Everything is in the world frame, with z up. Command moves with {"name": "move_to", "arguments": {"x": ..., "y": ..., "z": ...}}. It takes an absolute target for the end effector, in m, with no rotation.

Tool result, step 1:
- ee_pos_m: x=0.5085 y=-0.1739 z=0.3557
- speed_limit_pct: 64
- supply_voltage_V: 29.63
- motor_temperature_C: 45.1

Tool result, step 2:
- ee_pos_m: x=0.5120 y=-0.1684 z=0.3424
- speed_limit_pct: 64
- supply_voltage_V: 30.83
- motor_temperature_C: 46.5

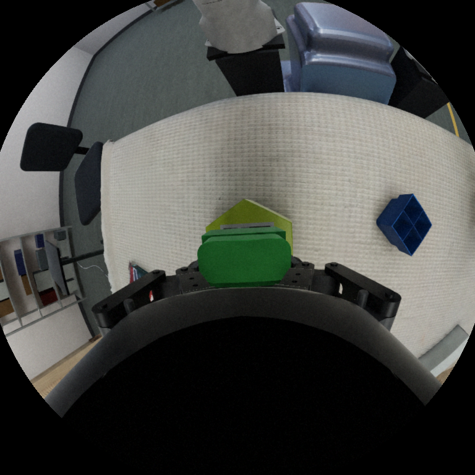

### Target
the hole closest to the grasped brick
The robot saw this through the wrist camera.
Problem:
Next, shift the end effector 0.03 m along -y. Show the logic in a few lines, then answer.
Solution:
Now at x=0.5120 y=-0.1684 z=0.3424
Move by x=0.0000 y=-0.0300 z=0.0000
x: 0.5120 + 0.0000 = 0.5120
y: -0.1684 - 0.0300 = -0.1984
z: 0.3424 + 0.0000 = 0.3424
=> {"name": "move_to", "arguments": {"x": 0.5120, "y": -0.1984, "z": 0.3424}}

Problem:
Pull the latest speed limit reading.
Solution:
64%
